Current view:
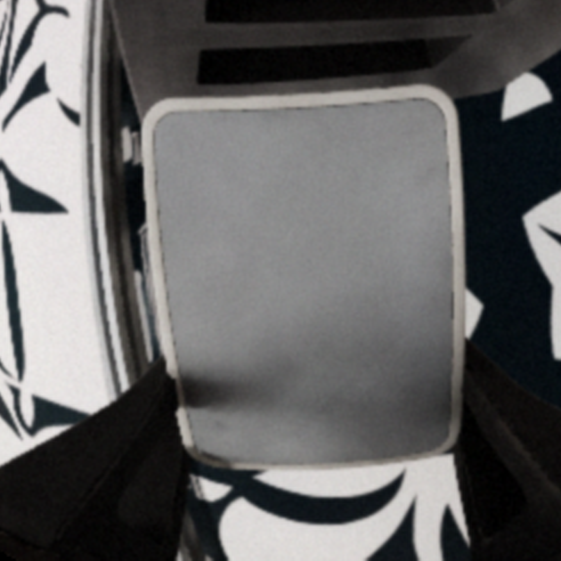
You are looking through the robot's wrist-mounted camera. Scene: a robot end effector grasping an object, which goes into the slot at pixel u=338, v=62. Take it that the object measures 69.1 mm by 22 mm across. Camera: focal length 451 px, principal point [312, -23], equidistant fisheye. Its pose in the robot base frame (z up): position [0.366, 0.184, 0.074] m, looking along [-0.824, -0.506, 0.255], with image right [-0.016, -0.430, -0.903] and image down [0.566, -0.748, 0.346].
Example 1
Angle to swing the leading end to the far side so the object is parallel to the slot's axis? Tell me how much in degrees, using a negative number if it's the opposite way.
15
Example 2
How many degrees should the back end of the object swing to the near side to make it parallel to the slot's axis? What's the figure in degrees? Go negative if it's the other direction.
15
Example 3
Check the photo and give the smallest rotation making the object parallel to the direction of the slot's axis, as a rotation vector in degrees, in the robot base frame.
[5, 11, 12]
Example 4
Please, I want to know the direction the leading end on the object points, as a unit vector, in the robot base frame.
[-0.77, 0.60, -0.20]
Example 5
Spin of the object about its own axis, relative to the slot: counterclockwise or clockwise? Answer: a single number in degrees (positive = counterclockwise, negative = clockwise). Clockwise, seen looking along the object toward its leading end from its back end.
18
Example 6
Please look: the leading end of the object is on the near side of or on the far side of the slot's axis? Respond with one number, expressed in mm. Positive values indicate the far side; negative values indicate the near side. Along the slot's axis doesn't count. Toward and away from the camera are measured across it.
-6.1
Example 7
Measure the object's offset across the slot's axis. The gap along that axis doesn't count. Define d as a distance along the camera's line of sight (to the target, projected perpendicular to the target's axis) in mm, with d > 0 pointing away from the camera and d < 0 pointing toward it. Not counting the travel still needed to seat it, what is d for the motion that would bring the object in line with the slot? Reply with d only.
6.1
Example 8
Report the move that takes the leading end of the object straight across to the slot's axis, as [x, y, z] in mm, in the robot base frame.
[-4.1, -8.5, -8.5]
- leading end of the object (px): [297, 94]
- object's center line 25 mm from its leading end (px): [304, 199]
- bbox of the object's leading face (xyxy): [154, 81, 440, 99]
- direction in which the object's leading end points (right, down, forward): [-0.06, -0.96, 0.28]
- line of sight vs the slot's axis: 70 deg
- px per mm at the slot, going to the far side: 1.4
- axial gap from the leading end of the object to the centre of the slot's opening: 8.3 mm
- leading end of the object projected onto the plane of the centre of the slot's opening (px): [292, 62]
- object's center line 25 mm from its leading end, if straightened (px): [316, 200]
